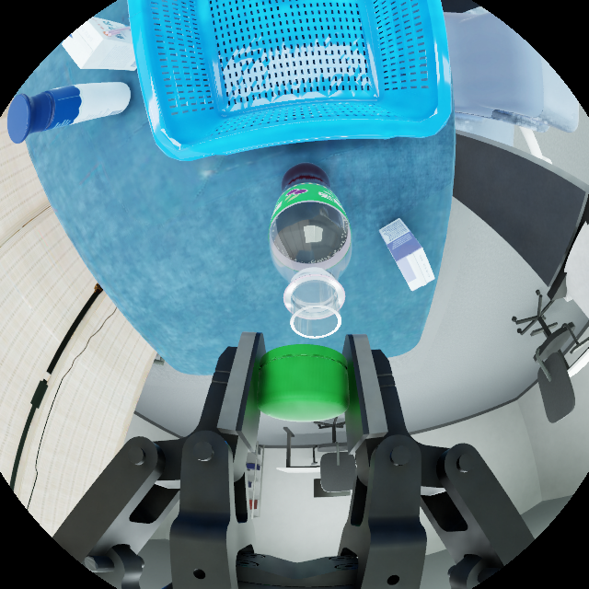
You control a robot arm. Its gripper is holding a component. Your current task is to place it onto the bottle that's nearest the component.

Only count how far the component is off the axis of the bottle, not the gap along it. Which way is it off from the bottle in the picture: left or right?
Left

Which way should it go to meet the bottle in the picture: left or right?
Right

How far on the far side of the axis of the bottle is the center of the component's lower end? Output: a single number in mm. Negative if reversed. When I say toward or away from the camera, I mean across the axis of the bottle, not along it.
-15

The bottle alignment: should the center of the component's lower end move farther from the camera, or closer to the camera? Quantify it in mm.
15 mm farther

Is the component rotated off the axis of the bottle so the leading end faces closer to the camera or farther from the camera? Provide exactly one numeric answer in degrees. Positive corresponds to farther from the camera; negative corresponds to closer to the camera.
-3.2
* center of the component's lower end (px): (303, 366)
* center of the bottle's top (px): (315, 323)
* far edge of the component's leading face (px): (305, 382)
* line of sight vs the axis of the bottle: 50.0°
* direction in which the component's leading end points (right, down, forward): [0.03, -0.72, 0.69]
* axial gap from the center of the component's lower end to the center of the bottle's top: 32 mm
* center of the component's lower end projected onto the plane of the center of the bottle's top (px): (302, 301)
